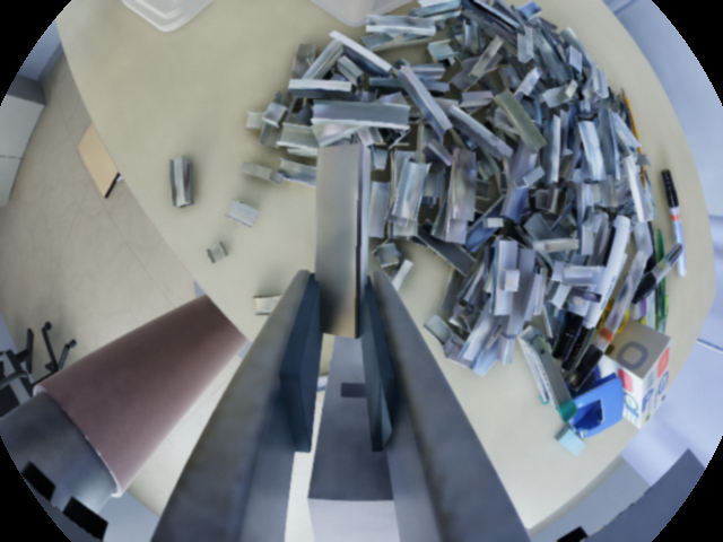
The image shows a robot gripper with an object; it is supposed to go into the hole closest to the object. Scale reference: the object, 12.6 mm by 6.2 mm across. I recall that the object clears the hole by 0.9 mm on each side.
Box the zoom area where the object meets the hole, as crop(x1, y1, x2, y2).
crop(170, 220, 450, 500)
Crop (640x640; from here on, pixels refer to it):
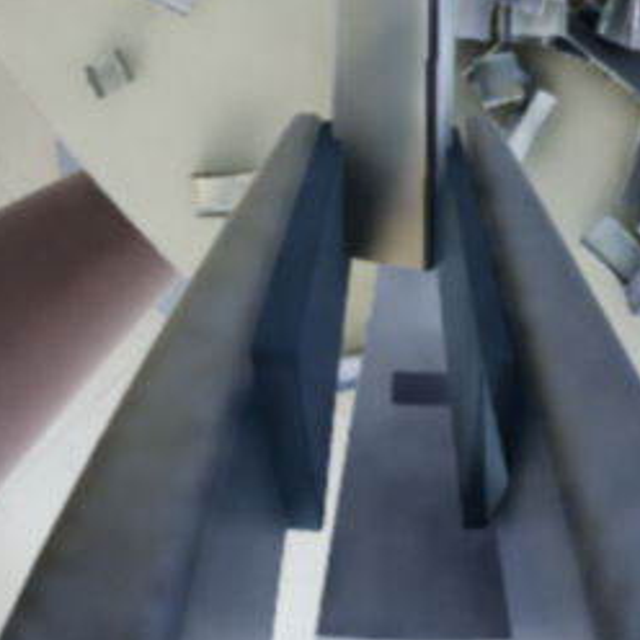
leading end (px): [390, 254]
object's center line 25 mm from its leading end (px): [392, 42]
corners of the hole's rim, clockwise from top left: [392, 371], [497, 373], [503, 406], [389, 404]
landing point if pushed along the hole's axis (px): [388, 387]
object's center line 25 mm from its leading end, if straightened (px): [395, 42]

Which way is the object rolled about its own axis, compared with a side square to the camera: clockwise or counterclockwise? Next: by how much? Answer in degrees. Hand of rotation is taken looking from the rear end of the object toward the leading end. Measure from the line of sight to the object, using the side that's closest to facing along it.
clockwise, 24°

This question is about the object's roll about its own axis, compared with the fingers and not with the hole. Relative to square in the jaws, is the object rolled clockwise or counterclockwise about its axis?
clockwise

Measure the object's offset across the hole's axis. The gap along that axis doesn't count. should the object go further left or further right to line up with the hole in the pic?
further right

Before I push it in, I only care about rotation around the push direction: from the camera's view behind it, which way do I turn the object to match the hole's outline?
Counterclockwise

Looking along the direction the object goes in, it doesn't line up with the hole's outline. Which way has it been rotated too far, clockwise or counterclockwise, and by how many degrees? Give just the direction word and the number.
clockwise 21
